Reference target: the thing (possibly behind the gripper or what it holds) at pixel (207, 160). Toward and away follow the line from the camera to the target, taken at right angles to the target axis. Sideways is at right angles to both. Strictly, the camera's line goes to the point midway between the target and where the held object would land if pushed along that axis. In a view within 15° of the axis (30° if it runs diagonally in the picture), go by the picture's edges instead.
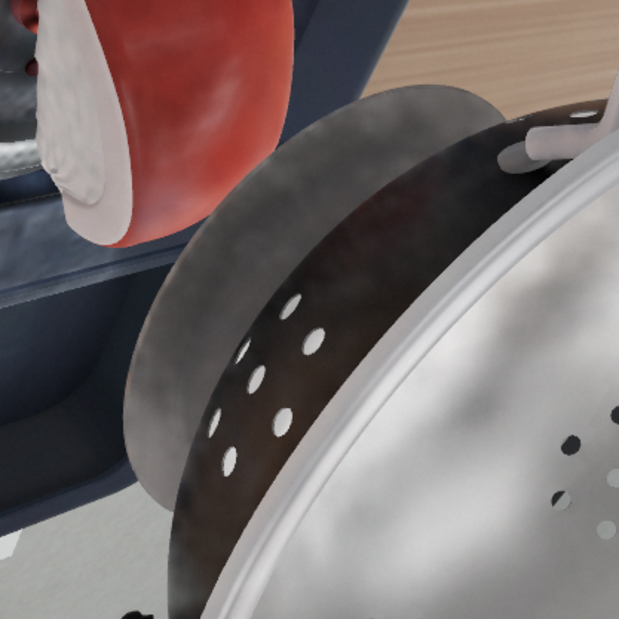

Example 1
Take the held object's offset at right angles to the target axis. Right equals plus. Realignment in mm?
1 mm
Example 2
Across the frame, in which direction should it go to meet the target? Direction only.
right
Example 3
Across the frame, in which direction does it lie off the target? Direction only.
left
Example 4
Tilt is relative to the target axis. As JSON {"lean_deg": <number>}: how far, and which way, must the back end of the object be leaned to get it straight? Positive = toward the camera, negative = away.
{"lean_deg": -11}
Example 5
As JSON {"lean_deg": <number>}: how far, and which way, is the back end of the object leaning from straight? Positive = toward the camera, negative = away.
{"lean_deg": 11}
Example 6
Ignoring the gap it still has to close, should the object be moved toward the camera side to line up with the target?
No
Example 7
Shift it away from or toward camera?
Away
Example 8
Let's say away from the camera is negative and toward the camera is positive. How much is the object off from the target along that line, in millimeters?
+9 mm
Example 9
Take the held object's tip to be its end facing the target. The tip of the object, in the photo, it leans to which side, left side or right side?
left
